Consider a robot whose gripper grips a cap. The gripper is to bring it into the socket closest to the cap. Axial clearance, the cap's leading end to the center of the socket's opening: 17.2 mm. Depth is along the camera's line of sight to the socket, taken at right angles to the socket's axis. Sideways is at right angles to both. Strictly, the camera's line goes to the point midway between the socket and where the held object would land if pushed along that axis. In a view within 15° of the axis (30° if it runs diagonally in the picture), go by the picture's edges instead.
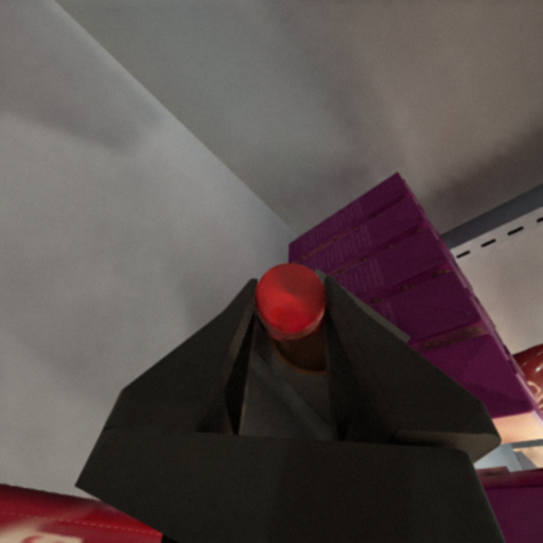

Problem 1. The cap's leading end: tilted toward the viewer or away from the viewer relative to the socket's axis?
Away

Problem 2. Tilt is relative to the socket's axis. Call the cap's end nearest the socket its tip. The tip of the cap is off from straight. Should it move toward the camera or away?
toward

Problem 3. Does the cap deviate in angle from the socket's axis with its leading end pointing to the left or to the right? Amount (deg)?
3° right

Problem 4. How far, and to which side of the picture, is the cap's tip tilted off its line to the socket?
3° to the right

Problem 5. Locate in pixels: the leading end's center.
(290, 308)

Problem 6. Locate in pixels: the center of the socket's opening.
(308, 335)

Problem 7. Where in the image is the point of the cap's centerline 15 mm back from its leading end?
(290, 299)

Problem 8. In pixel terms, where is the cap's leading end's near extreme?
(276, 340)

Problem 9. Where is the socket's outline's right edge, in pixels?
(343, 352)

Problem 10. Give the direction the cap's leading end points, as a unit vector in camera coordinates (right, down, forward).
[0.05, 0.37, 0.93]

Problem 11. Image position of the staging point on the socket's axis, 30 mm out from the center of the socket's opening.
(327, 299)

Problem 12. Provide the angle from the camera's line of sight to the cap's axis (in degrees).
15

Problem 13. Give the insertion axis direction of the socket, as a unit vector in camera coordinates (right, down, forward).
[-0.19, 0.70, 0.69]

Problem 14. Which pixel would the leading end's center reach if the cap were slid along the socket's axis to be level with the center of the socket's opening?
(282, 328)

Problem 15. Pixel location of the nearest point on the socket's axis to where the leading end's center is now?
(318, 316)
